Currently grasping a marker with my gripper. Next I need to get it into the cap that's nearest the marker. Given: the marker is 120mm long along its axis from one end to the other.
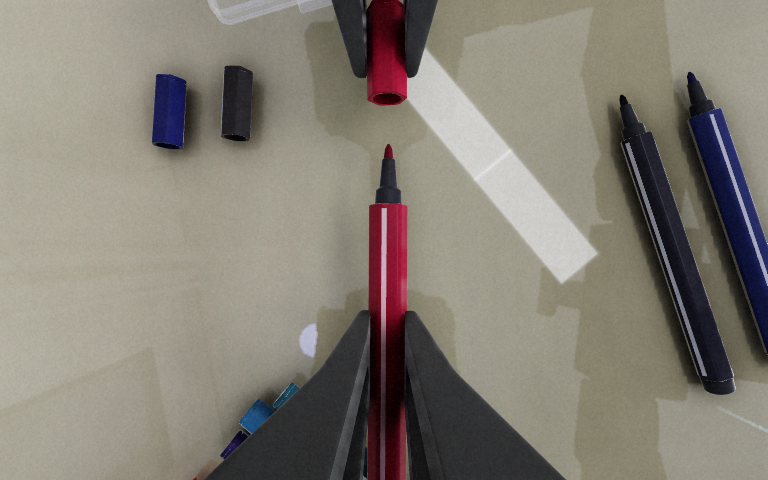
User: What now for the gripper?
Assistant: It's lined up and straight, so guide it straight in.

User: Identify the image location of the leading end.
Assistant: [388, 143]

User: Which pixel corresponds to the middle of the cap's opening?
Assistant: [387, 99]

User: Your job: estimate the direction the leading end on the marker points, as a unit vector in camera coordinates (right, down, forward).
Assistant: [0.01, -1.00, 0.01]

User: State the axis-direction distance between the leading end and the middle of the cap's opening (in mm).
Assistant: 12.9

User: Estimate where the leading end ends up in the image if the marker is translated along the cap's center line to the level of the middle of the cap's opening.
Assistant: [388, 98]

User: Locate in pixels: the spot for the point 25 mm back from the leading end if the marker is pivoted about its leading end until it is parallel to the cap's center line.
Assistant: [389, 231]
